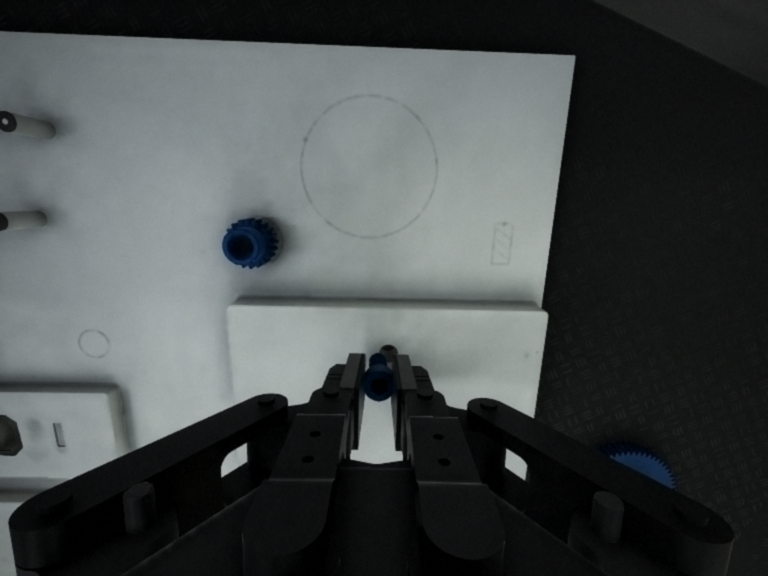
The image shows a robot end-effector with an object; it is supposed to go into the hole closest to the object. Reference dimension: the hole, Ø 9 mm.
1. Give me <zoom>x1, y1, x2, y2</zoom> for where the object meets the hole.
<zoom>330, 320, 430, 420</zoom>
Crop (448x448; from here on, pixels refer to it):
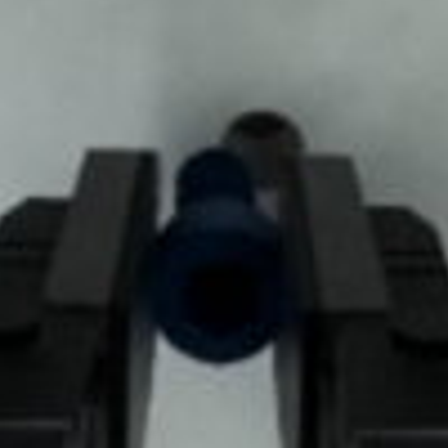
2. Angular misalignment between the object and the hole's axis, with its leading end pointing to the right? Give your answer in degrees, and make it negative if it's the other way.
-0.9
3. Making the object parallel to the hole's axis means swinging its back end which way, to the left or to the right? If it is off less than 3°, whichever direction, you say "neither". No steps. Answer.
neither
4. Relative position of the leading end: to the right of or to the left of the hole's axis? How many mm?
5.2 mm left
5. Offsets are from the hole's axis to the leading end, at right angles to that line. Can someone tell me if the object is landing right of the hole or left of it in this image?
It's landing left of it.
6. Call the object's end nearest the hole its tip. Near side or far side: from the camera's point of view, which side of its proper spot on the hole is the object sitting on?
Far side
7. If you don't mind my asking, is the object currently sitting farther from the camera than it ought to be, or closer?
farther
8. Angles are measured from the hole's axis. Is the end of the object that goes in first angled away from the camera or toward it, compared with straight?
away
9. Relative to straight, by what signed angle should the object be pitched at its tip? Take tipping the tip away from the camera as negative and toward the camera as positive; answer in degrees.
+5.1°
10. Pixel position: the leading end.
[214, 183]
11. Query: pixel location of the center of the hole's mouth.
[261, 151]
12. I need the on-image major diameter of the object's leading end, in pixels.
79
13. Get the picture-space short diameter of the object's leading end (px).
75
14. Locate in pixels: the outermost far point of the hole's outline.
[263, 190]
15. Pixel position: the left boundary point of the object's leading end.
[174, 186]
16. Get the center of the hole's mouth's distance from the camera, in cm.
17.8 cm
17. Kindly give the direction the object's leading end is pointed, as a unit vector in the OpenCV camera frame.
[-0.04, -0.15, 0.99]
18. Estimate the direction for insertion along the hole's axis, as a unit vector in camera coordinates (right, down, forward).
[-0.02, -0.24, 0.97]
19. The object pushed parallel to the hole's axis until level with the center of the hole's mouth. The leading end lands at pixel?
[214, 174]
